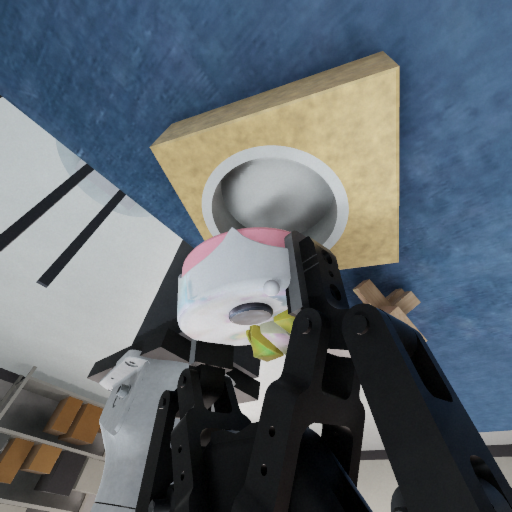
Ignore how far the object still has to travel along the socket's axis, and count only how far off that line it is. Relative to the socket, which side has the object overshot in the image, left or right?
Left
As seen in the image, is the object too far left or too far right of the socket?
Too far left
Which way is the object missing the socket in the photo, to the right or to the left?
It's missing it to the left.
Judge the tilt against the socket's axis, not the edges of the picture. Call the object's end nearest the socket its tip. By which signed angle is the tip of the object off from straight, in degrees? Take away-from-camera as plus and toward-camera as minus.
-10°
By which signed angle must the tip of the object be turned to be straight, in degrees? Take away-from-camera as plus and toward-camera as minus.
+10°
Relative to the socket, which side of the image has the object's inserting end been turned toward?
Left
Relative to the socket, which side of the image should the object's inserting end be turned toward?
Right
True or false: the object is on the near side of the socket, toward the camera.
False
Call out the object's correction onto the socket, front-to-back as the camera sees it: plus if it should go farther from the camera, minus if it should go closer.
-9.6 mm
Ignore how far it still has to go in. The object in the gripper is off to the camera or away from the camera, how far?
Away from the camera, 9.6 mm.
